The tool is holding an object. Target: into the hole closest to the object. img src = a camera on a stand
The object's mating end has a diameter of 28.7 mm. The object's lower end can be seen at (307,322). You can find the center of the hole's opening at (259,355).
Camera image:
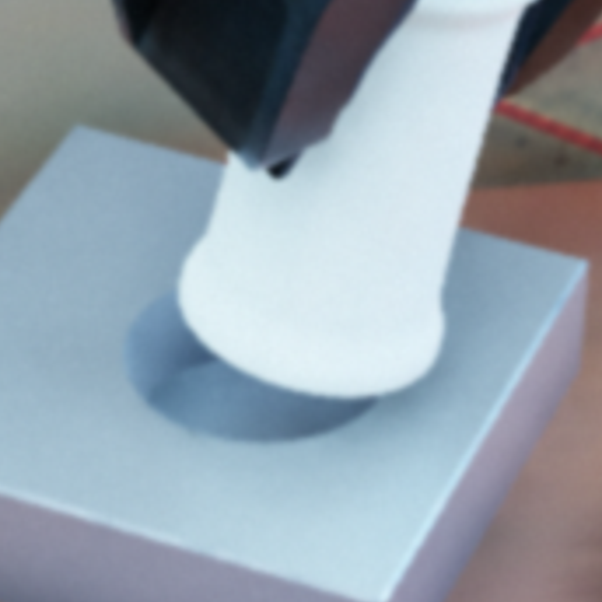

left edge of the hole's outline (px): (122,350)
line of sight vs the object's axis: 58°
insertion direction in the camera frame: [-0.01, 0.79, 0.61]
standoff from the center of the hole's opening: 8 mm
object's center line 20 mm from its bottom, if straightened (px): (312,172)
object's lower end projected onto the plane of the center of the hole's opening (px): (305,377)

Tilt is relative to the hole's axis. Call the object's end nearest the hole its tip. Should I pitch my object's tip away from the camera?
Yes.

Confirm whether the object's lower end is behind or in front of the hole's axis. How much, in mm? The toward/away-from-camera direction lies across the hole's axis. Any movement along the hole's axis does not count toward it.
4 mm in front

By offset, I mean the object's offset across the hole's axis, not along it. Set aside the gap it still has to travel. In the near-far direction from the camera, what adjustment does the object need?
Move it farther from the camera.

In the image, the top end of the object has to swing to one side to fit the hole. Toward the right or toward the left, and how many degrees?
Toward the left, 11°

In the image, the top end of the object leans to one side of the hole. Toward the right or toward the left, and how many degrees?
Toward the right, 11°
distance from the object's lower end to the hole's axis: 6 mm
